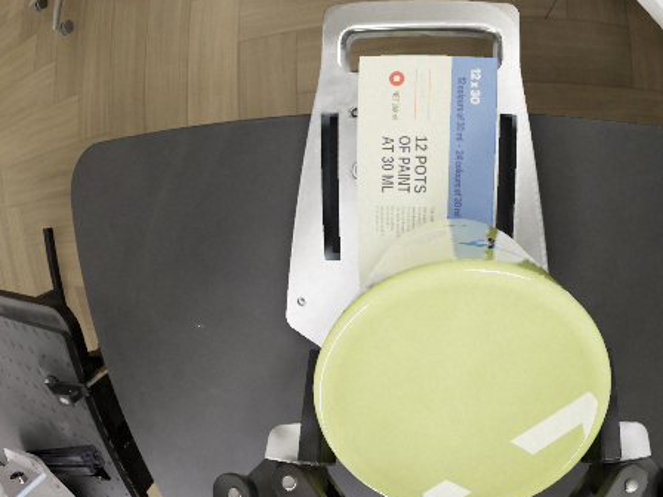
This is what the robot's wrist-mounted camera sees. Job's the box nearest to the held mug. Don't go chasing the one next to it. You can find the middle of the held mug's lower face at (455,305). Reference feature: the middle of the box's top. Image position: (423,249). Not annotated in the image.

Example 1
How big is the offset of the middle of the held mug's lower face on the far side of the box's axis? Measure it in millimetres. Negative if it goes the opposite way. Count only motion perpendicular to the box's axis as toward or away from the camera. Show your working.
Leading end at (455,305), box at (423,249)
Gap along the axis ≈ 21.9 mm
Pushed straight on, it lands at (453,290)
Its miss has a component of 39.6 px away from the camera
Scale that way ≈ 1.78 px/mm
Offset = 39.6 / 1.78 = 22.2 mm
So: +22.2
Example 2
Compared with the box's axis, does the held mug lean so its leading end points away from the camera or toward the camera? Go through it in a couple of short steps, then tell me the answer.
If it were straight, the held mug would be seen about 22° from end-on
It's seen about 18° from end-on
Its back end leans 22 - 18 = 4° toward the camera, so its leading end points away from the camera
So: away
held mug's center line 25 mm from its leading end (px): (456,323)
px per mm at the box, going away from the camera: 1.8
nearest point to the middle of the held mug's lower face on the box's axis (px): (421,261)
